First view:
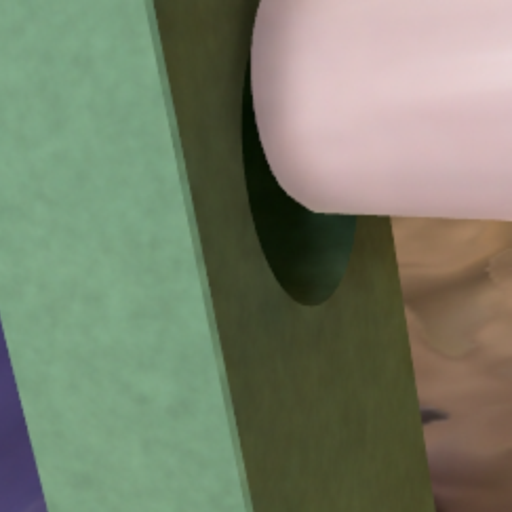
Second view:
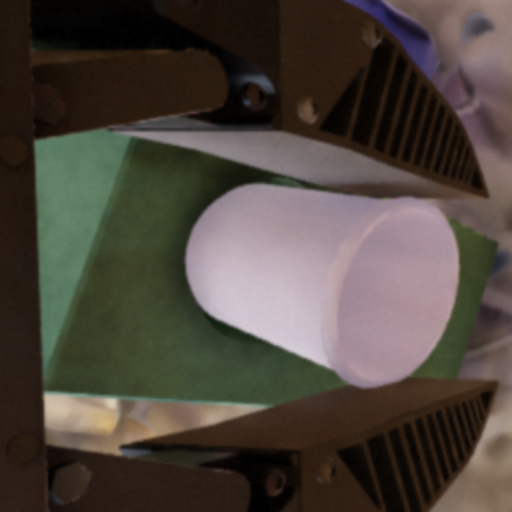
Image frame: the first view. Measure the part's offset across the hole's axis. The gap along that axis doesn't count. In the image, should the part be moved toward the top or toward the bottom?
Bottom
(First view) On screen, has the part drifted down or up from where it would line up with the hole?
Up
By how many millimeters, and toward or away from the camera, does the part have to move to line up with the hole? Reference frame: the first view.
1.2 mm away from the camera.
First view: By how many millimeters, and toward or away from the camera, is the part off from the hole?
1.2 mm toward the camera.
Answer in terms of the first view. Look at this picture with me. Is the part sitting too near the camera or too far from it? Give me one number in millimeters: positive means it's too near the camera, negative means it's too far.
+1.2 mm
